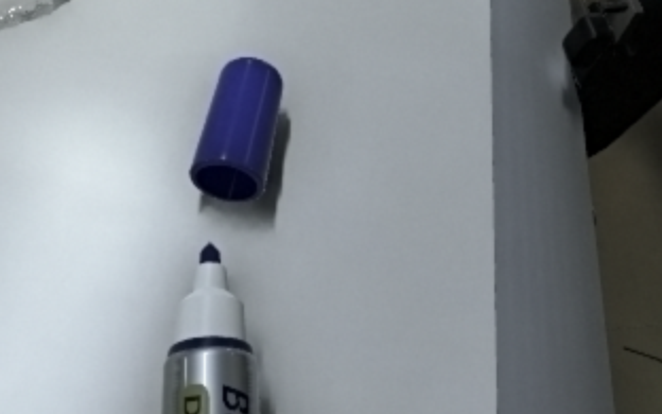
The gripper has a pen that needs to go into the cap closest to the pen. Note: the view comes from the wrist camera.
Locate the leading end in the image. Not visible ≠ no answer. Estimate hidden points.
(209, 240)
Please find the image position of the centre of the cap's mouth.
(226, 183)
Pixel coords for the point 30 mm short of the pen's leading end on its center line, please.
(210, 373)
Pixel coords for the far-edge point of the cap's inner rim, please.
(222, 198)
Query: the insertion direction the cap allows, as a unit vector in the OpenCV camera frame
[0.17, -0.83, 0.53]
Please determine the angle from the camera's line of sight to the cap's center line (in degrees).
59°
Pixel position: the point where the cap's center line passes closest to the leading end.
(210, 248)
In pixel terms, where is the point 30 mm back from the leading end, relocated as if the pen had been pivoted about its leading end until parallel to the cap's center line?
(177, 371)
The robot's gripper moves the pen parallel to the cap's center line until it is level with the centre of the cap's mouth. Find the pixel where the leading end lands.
(226, 174)
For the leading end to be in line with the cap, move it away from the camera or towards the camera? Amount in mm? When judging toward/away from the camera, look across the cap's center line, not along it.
Away, 3.8 mm
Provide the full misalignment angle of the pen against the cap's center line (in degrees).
13°
